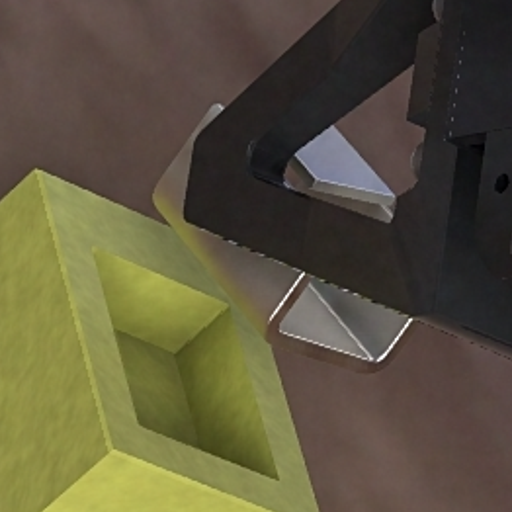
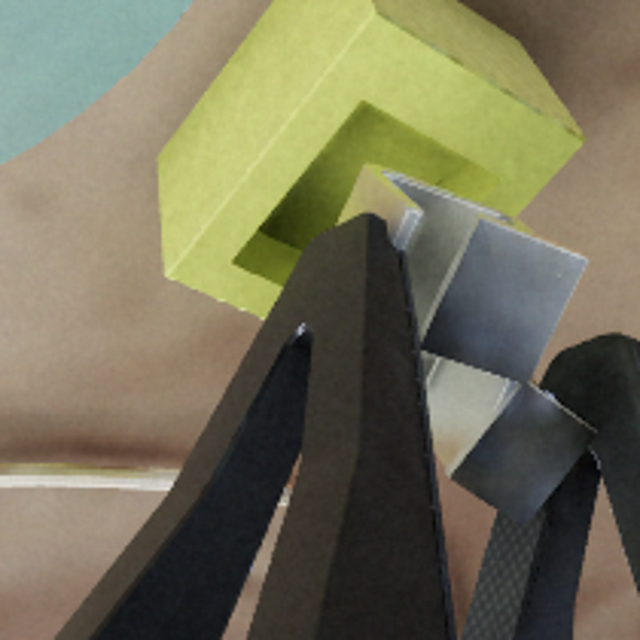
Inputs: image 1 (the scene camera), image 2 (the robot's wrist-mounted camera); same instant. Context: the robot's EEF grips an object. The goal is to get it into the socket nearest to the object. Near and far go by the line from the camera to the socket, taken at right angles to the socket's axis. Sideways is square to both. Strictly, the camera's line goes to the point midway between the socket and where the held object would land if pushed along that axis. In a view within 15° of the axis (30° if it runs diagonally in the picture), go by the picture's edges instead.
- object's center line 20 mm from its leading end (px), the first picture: [342, 178]
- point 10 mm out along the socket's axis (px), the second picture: [380, 263]
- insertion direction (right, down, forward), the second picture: [-0.18, -0.50, 0.85]
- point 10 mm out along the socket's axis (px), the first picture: [232, 321]

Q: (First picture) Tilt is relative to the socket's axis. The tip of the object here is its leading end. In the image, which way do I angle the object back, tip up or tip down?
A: Tip up

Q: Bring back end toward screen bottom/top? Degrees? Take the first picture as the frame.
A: Toward screen bottom, 12°
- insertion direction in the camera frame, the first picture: [-0.66, 0.58, 0.48]
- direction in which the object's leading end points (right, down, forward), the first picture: [-0.56, 0.77, 0.29]
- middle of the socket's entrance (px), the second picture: [366, 220]
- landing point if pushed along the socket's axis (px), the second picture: [364, 218]

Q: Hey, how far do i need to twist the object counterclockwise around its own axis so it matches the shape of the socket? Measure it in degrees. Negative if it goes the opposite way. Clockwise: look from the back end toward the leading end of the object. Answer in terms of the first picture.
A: -8
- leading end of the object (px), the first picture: [260, 292]
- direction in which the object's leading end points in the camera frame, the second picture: [-0.32, -0.26, 0.91]
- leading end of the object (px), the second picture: [388, 291]
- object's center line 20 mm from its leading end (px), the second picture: [449, 364]

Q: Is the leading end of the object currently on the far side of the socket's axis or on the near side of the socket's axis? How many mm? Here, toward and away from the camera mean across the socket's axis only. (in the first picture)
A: near side, 0.3 mm
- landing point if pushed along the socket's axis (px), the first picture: [181, 360]

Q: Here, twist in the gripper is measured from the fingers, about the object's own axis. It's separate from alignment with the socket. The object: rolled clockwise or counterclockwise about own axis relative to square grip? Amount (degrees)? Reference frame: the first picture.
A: counterclockwise, 7°
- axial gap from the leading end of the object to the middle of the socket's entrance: 16.5 mm

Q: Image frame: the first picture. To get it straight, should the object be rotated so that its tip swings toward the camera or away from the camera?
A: Away from the camera

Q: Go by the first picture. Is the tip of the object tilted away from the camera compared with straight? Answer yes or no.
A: no
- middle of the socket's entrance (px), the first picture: [185, 363]

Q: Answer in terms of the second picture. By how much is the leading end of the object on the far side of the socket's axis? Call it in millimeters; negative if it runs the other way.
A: -0.6
